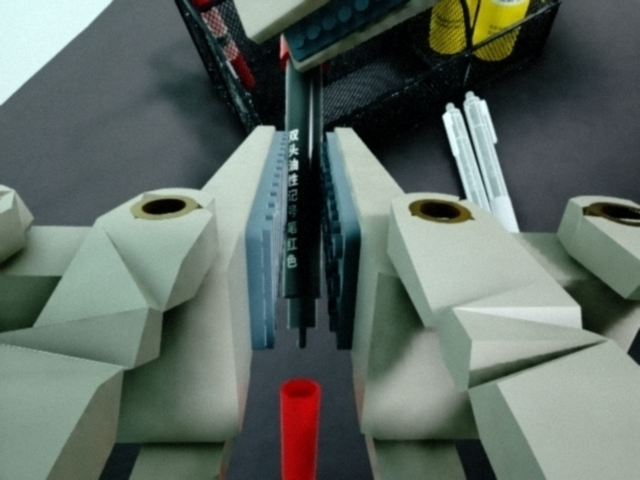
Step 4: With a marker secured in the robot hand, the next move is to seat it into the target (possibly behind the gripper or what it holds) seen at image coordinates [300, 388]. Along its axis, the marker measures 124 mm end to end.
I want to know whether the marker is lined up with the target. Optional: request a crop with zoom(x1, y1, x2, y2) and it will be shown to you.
zoom(150, 210, 390, 450)
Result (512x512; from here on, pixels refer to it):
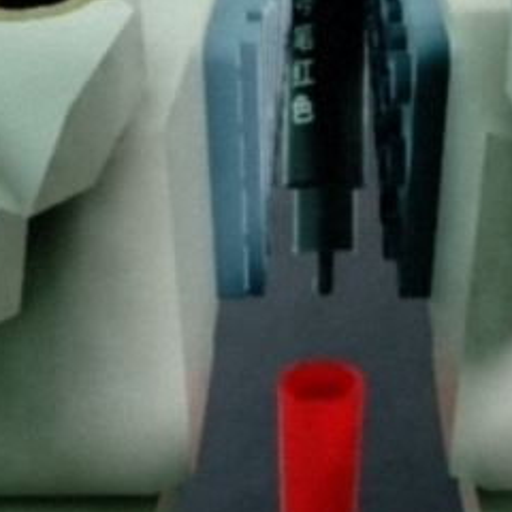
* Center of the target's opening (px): (320, 381)
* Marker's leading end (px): (324, 296)
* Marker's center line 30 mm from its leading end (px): (326, 26)
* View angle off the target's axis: 61°
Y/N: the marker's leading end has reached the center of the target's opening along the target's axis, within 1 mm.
No
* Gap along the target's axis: 12.9 mm
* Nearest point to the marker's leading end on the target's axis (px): (322, 274)
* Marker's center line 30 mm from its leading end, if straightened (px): (329, 12)
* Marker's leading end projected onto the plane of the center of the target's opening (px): (322, 409)
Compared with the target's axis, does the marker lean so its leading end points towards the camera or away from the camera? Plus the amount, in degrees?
Towards, 25°
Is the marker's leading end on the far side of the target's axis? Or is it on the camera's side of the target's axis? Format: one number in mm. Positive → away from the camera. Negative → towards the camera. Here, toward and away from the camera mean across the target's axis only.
-6.0
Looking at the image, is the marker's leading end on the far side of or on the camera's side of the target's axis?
Camera's side
